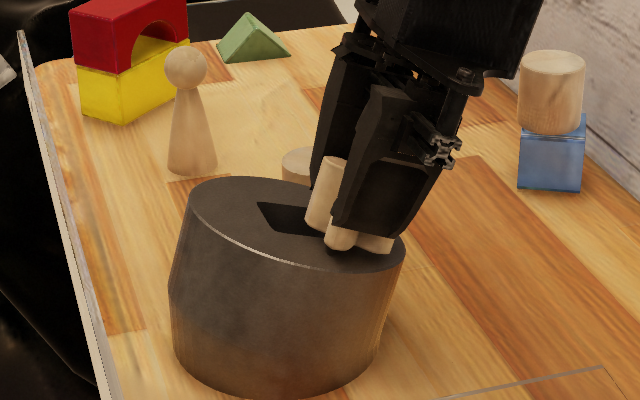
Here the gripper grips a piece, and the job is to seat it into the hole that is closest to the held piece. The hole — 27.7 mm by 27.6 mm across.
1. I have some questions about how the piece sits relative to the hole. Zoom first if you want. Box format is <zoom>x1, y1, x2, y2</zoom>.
<zoom>190, 90, 500, 400</zoom>
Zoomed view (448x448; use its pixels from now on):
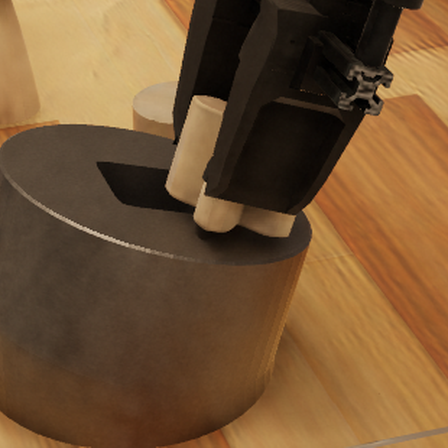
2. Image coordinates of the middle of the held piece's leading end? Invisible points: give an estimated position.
[224, 213]
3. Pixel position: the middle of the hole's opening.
[157, 188]
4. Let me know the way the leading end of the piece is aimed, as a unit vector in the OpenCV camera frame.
[-0.28, 0.90, 0.32]
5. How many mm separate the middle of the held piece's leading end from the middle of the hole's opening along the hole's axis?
2 mm
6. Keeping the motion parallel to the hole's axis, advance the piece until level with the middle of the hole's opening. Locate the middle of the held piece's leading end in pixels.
[222, 221]
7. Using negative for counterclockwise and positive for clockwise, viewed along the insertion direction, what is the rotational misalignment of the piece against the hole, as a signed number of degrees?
-8°
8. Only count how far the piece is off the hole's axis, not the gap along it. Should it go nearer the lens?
No
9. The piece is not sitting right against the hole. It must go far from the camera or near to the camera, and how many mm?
Far from the camera, by 10 mm.
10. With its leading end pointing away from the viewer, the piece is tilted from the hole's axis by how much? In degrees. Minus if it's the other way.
0
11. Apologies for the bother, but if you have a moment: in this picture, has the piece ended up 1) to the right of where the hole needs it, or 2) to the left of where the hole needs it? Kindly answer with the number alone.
1
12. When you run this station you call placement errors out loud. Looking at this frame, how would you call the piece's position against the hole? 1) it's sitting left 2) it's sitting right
2
